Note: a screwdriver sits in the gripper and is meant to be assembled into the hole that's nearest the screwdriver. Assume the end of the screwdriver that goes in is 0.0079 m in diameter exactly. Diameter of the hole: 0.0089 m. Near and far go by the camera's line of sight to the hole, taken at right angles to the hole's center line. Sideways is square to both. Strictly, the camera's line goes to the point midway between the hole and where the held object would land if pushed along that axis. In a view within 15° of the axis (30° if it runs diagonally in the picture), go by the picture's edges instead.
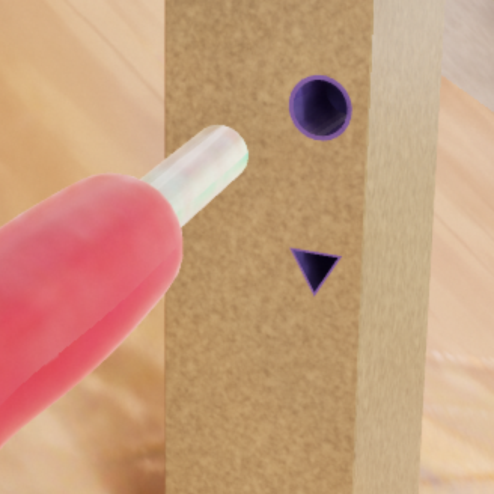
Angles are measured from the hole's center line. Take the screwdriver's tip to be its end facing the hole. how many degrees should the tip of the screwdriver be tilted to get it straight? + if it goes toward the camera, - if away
+2°

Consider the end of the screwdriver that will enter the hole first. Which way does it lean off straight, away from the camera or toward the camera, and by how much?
Away from the camera, 2°

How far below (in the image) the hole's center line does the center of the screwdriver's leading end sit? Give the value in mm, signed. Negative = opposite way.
-2.1

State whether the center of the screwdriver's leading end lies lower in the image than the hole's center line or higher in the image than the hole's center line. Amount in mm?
higher, 2.1 mm

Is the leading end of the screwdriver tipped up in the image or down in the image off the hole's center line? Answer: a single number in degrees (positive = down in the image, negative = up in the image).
-4

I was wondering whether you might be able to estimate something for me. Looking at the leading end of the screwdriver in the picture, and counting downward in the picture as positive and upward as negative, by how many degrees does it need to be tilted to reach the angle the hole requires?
+4°

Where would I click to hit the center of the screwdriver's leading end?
(221, 151)

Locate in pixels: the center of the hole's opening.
(320, 108)

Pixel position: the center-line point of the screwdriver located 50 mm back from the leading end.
(53, 289)

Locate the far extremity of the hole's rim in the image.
(297, 121)

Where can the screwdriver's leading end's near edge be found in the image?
(243, 138)

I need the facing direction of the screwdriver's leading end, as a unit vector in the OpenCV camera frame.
[0.44, -0.29, 0.85]

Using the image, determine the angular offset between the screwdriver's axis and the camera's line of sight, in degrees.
27°

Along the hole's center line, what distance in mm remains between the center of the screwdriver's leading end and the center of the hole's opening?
34.7 mm

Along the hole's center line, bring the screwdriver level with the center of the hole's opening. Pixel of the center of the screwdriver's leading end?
(314, 95)

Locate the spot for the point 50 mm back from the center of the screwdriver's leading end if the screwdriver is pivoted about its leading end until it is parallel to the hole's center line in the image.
(27, 269)

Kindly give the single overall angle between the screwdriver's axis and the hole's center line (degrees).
4°
